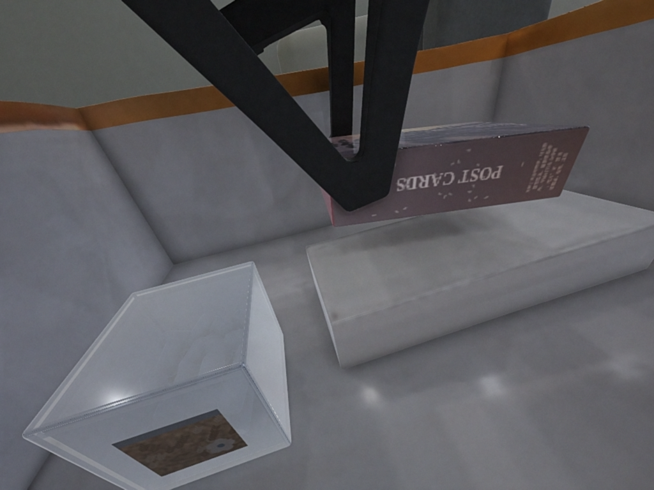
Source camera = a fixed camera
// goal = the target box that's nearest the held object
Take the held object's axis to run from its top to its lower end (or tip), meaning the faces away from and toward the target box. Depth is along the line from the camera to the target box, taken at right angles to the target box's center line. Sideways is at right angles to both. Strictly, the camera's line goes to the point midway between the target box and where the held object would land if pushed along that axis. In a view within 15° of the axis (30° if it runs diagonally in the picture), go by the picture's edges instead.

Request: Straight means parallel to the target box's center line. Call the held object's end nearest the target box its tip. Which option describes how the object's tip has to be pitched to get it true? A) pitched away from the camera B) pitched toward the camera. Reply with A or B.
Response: A

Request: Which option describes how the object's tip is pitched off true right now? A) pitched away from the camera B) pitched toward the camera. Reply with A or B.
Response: B

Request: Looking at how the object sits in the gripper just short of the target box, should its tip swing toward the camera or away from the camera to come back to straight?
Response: Its tip should swing 1.9° away from the camera.

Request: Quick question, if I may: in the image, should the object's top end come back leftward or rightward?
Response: It should come back 3.7° leftward.

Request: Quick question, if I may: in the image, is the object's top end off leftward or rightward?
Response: It is off 3.7° rightward.

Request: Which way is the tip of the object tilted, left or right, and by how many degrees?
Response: Left, 3.7 degrees

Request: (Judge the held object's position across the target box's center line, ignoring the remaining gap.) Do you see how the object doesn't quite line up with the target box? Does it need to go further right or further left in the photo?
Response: It needs to go further right.

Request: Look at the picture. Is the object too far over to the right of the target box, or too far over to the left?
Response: left

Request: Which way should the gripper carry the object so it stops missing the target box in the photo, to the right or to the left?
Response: It should carry it to the right.
